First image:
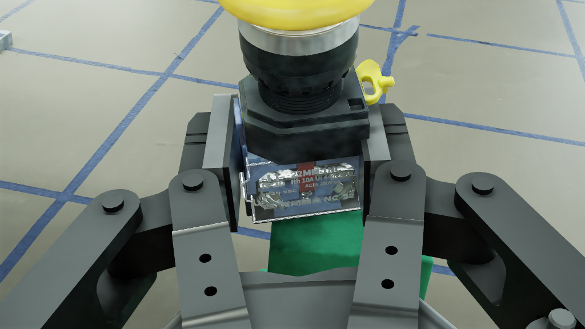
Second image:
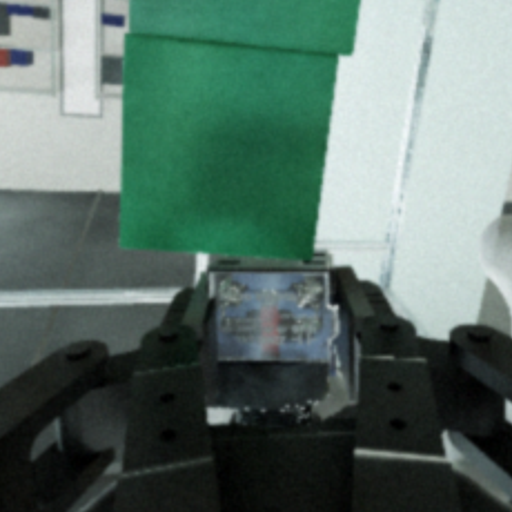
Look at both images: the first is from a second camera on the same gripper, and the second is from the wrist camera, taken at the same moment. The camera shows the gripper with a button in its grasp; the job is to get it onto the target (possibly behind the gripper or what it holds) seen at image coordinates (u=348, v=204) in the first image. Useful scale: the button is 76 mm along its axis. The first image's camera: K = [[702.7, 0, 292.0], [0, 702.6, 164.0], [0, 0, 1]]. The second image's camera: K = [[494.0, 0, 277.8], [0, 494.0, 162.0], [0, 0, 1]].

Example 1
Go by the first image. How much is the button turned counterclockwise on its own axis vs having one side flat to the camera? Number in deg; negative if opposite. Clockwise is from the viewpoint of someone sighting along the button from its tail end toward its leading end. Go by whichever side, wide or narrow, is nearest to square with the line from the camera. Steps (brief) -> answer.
Across its leading end, its midline runs from (243, 191) to (359, 176)
Square to the camera, that would run from (243, 186) to (360, 182)
So it's rolled about 7° counterclockwise
Answer: 7
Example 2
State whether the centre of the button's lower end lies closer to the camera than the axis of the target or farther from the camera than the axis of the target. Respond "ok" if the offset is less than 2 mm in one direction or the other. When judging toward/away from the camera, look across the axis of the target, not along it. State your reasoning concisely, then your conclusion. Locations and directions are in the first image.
The first image: leading end at (301, 184), target at (348, 204)
The second image: leading end at (273, 258), target at (222, 219)
Let g be the gap along the axis, d the offset away from the first image's camera, and s the offset to the right in the first image
s ≈ -15.1 mm
In the first image it looks 3.8 mm out along the axis: 0.82 g + 0.58 d + 0.02 s = 3.8
In the second image it looks 10.4 mm out along the axis: 0.93 g - 0.36 d + 0.02 s = 10.4
Solving: g = 9.2 mm, d = -5.9 mm
Answer: closer
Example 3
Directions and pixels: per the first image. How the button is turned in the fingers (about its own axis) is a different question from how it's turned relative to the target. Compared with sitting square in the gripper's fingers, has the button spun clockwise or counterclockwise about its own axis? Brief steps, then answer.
Across its leading end, its midline runs from (243, 191) to (359, 176)
Square in the fingers, that would run from (243, 186) to (360, 182)
So it's rolled about 7° counterclockwise
Answer: counterclockwise
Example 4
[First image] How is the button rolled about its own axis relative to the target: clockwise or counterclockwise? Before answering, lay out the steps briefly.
Across its leading end, its midline runs from (243, 191) to (359, 176)
Matched to the target, that would run from (243, 184) to (360, 184)
So it's rolled about 10° counterclockwise
Answer: counterclockwise
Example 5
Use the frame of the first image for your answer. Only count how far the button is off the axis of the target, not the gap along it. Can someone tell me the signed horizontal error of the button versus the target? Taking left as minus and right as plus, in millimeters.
-15.1 mm
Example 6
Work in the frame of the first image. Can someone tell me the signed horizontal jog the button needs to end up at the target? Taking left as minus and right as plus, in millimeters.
+15.1 mm
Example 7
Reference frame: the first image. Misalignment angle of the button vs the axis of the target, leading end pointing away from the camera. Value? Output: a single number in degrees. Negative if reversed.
15
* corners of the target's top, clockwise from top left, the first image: (277, 156), (415, 168), (435, 262), (268, 248)
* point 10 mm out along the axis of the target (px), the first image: (353, 178)
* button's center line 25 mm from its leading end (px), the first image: (299, 123)
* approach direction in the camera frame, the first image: [-0.08, 0.84, 0.54]
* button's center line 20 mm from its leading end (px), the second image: (275, 327)
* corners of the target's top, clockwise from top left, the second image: (154, 187), (295, 197), (314, 262), (117, 249)
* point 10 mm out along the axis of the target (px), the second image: (219, 250)
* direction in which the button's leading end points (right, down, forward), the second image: [-0.02, -1.00, -0.01]
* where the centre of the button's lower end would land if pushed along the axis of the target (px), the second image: (276, 228)
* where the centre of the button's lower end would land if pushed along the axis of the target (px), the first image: (298, 209)
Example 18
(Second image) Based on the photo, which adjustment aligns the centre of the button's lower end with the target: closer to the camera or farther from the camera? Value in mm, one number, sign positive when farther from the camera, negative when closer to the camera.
3.9
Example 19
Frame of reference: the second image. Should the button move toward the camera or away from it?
away
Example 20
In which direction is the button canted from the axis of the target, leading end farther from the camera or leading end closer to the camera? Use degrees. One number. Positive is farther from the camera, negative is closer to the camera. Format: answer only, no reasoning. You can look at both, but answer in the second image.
14
